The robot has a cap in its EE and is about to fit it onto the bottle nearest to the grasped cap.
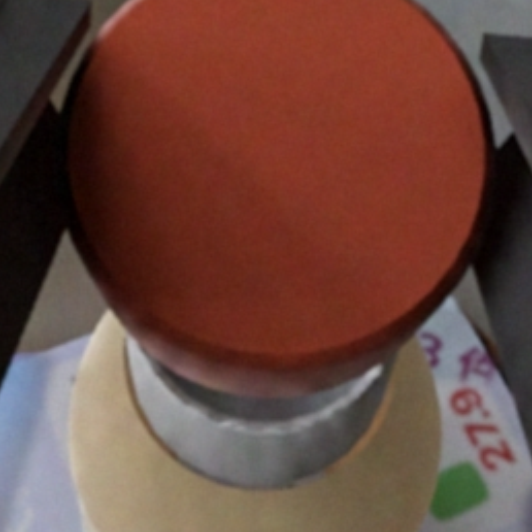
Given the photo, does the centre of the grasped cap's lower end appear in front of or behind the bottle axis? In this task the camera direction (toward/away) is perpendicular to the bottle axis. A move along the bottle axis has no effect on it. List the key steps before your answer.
Lower end at (269, 199), bottle at (264, 295)
Gap along the axis ≈ 27.7 mm
Pushed straight on, it lands at (261, 310)
Its miss has a component of 15.6 px toward the viewer
Scale that way ≈ 7.43 px/mm
Offset = 15.6 / 7.43 = 2.1 mm
Answer: In front
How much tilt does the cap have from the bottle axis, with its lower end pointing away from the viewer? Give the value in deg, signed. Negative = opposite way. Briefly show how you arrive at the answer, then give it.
If it were straight, the cap would be seen about 30° from end-on
It's seen about 15° from end-on
Its upper end leans 30 - 15 = 15° toward the viewer, so its lower end points away from the viewer
Answer: 15
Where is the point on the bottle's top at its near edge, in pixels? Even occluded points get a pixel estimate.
(253, 440)
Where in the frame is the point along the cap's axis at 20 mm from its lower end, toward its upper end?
(275, 139)
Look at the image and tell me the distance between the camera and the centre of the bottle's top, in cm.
14.3 cm
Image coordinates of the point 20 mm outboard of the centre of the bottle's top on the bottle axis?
(270, 218)
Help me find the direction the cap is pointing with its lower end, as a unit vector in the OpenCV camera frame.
[0.00, 0.42, 0.91]
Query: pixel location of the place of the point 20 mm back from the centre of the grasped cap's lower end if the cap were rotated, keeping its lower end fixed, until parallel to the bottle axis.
(278, 89)
